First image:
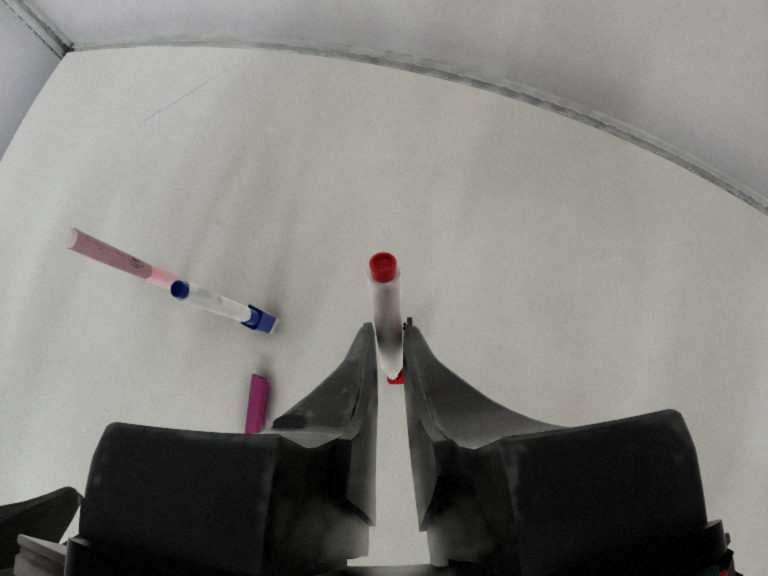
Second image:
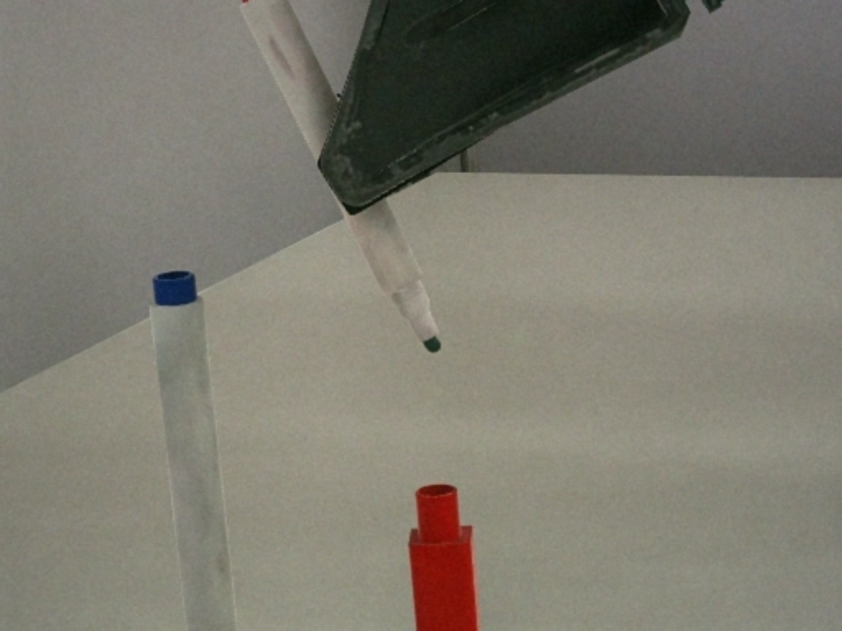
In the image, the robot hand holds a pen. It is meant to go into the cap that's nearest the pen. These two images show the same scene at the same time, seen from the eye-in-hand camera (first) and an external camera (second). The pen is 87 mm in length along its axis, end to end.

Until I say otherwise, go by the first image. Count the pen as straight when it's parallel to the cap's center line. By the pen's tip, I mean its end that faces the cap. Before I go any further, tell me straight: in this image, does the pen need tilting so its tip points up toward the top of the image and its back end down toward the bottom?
Yes
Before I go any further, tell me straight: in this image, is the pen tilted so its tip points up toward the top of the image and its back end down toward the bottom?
No
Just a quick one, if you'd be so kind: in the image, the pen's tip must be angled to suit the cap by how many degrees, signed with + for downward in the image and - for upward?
-21.6°
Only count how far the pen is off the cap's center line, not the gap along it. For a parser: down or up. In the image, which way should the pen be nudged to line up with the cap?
up
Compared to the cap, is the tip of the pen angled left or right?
Left.
